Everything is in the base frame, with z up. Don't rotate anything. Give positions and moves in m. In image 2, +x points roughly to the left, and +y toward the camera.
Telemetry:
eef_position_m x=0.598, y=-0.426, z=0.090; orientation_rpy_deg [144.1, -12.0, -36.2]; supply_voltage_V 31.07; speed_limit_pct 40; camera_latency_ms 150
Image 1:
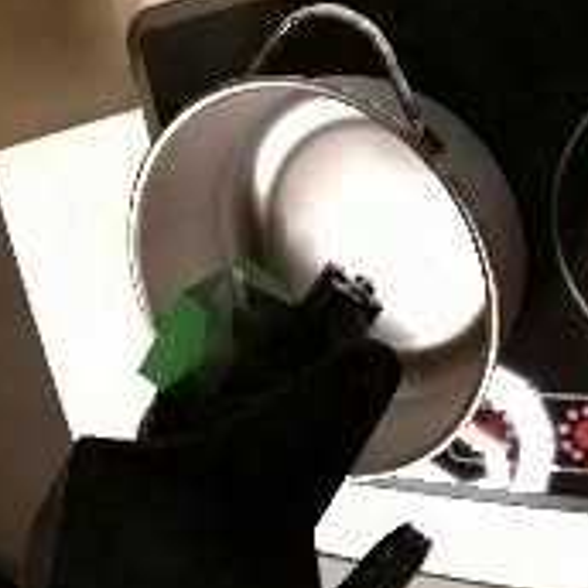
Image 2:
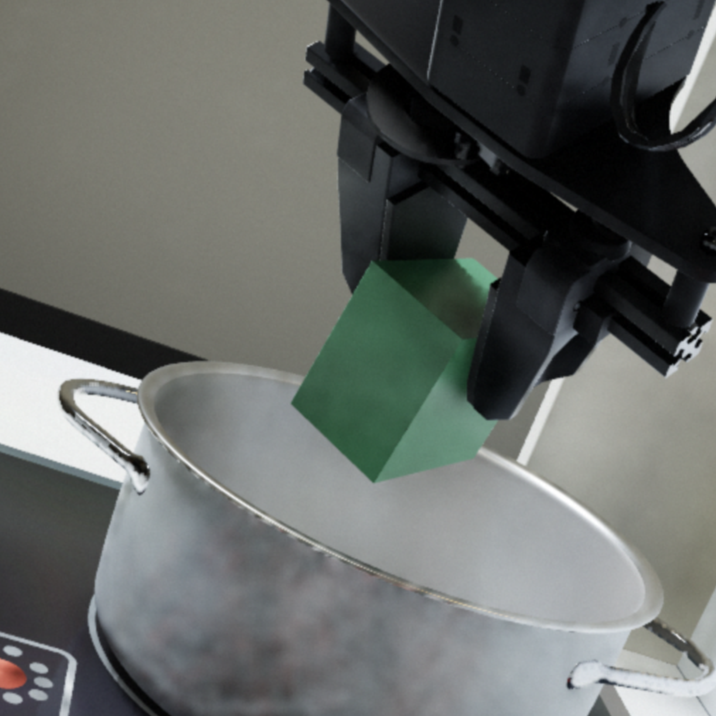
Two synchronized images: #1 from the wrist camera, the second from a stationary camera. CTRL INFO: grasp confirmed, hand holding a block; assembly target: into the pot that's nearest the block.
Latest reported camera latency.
150 ms
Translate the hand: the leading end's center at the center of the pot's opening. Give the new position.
x=0.590, y=-0.426, z=0.082
